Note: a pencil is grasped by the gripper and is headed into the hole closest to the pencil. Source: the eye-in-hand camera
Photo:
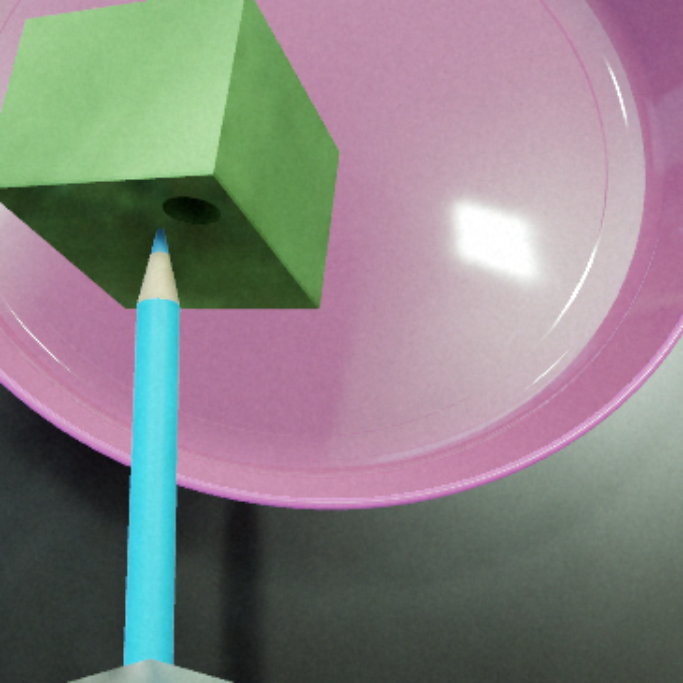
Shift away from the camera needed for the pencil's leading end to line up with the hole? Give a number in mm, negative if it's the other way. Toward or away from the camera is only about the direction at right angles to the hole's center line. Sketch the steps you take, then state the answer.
Leading end at (160, 228), hole at (191, 211)
Gap along the axis ≈ 2.1 mm
Pushed straight in, it lands at (162, 217)
Its miss has a component of 11.4 px farther from the camera
Scale that way ≈ 2.47 px/mm
Offset = 11.4 / 2.47 = 4.6 mm
Final answer: -4.6
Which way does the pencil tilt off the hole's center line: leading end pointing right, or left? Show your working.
Leading end at (160, 228)
50 mm back along its center line: (152, 521)
If it were straight, that would be at (104, 517)
The difference has a component of 48.2 px right
At about 6.47 px/mm, that's 48.2 / 6.47 = 7.4 mm
Its tail end leans asin(7.4 / 50) = 9° that way, so its leading end points left
Final answer: left
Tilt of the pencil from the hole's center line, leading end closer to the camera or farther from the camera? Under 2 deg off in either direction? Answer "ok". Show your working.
If it were straight, the pencil would be seen about 66° from end-on
It's seen about 65° from end-on
Its tail end leans 66 - 65 = 1° closer to the camera, so its leading end points farther from the camera
Final answer: ok
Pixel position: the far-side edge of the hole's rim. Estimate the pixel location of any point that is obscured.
(188, 223)
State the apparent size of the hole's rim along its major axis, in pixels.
60
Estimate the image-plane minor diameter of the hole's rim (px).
26
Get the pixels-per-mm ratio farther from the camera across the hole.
2.5
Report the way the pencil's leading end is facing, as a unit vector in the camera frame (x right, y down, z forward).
[0.03, -0.92, 0.40]
